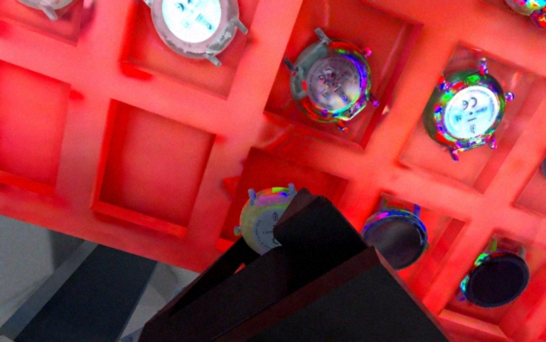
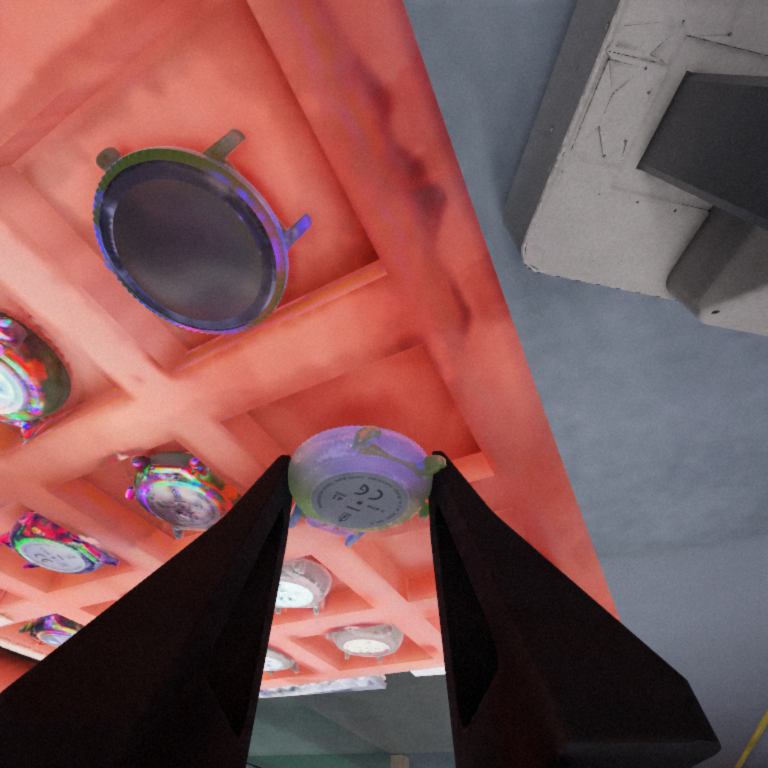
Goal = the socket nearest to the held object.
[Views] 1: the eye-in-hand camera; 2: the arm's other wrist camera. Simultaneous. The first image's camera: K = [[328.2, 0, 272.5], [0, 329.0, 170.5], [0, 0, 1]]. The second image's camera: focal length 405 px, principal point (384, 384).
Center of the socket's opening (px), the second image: (362, 449)
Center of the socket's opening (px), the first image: (279, 215)
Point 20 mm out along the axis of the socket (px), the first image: (280, 233)
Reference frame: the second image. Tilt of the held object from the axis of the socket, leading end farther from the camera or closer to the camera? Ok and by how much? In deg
Closer, 1°
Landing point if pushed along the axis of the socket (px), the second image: (363, 451)
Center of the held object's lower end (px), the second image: (361, 470)
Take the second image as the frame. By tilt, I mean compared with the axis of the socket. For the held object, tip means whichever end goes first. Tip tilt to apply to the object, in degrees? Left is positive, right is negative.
-3°
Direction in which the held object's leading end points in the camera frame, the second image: [-0.01, -0.64, 0.77]
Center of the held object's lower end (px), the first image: (278, 220)
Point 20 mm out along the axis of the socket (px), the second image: (356, 504)
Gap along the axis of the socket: 8 mm
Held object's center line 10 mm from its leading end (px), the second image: (360, 499)
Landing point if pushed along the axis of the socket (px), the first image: (278, 214)
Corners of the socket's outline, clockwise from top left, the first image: (250, 145), (350, 180), (304, 275), (214, 247)
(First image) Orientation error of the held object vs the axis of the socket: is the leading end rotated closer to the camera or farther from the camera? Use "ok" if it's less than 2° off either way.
ok
